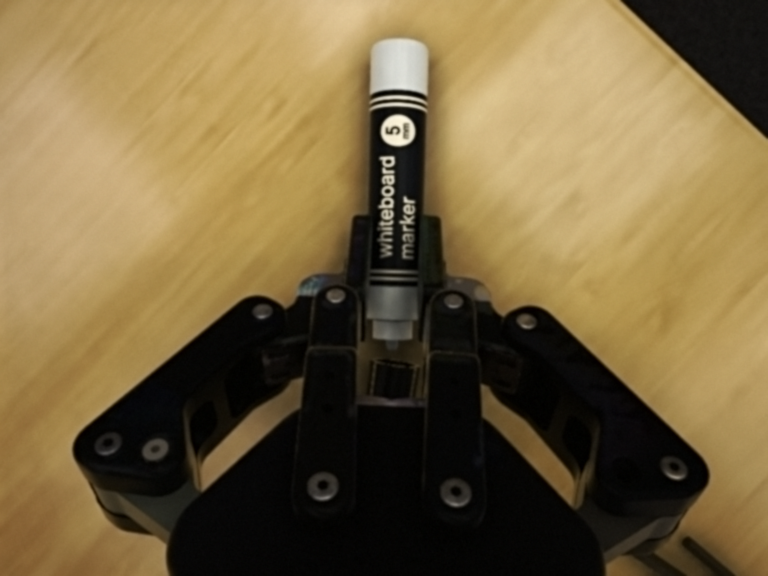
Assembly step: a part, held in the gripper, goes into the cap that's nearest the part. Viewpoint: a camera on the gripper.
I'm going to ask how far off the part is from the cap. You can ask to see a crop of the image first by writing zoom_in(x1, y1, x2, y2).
zoom_in(270, 150, 500, 380)
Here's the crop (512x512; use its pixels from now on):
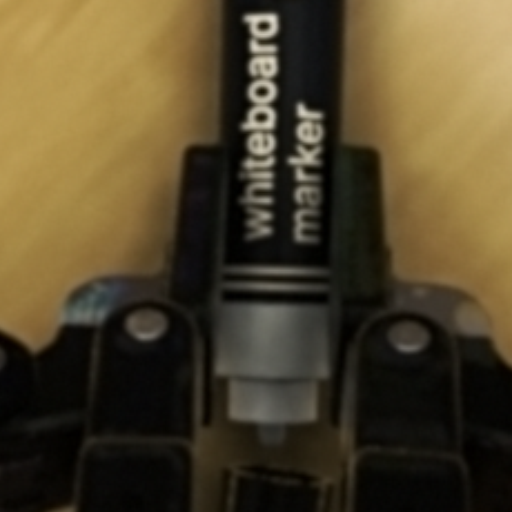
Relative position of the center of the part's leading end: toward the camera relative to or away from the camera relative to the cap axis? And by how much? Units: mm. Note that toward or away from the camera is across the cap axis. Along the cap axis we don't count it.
Can't tell exactly from this view: probably between 5.0 mm toward and 7.0 mm away. A closer look or another angle would help.
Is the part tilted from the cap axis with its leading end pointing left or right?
right
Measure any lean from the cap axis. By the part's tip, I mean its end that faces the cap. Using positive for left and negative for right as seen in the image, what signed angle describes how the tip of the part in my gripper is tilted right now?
-7°
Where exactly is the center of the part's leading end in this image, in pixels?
(271, 447)
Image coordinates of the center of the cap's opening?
(278, 473)
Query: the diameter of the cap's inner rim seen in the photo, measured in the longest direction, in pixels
91 px
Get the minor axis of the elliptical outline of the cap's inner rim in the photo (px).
12 px
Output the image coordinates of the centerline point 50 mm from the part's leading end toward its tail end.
(280, 108)
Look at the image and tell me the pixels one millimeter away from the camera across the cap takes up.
0.9
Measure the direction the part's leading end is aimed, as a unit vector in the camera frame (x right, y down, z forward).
[-0.03, 1.00, 0.01]
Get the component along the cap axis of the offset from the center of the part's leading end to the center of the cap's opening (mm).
3.5 mm
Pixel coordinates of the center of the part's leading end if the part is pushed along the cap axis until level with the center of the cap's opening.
(268, 470)
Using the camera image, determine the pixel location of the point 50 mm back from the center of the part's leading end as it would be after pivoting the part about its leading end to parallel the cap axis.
(319, 111)
